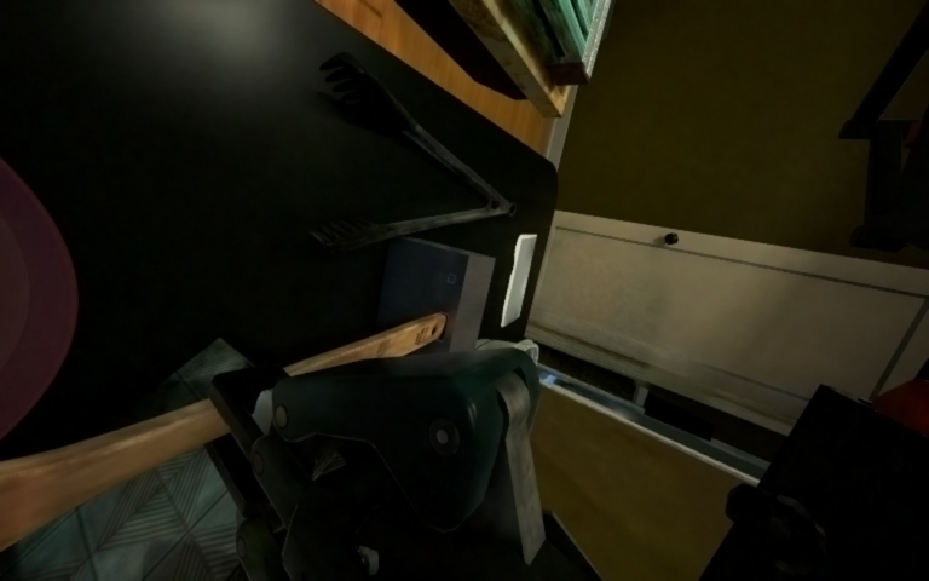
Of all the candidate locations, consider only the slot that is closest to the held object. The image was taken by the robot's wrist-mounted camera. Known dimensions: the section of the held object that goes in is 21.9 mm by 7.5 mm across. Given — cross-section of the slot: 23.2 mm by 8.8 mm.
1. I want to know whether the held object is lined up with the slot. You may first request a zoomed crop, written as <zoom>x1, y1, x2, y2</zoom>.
<zoom>350, 280, 480, 410</zoom>
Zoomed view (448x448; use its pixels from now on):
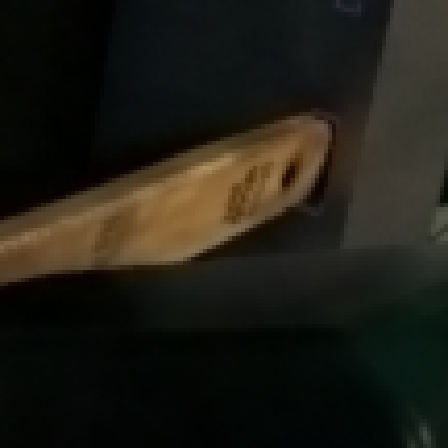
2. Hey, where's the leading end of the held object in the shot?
(314, 152)
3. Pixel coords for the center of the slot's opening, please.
(315, 162)
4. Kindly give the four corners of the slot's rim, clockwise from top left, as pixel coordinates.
(310, 112), (338, 124), (320, 212), (293, 199)
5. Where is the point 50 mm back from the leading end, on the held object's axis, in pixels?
(209, 197)
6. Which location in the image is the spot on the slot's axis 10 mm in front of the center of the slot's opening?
(290, 168)
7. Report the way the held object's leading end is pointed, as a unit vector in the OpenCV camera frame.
[0.36, -0.09, 0.93]
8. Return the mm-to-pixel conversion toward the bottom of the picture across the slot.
4.0
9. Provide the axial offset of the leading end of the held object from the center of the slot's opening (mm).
1.1 mm
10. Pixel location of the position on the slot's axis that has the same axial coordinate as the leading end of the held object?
(312, 163)
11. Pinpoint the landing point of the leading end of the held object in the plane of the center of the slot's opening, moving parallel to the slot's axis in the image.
(317, 151)
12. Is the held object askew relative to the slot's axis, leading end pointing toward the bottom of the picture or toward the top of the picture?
Up
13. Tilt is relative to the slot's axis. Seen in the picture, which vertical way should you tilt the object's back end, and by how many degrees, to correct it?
Up, 5°
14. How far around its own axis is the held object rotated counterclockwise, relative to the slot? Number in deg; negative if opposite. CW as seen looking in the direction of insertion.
-6
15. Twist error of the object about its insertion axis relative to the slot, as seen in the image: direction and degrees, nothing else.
clockwise 6°
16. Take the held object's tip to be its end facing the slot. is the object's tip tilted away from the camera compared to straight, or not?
yes
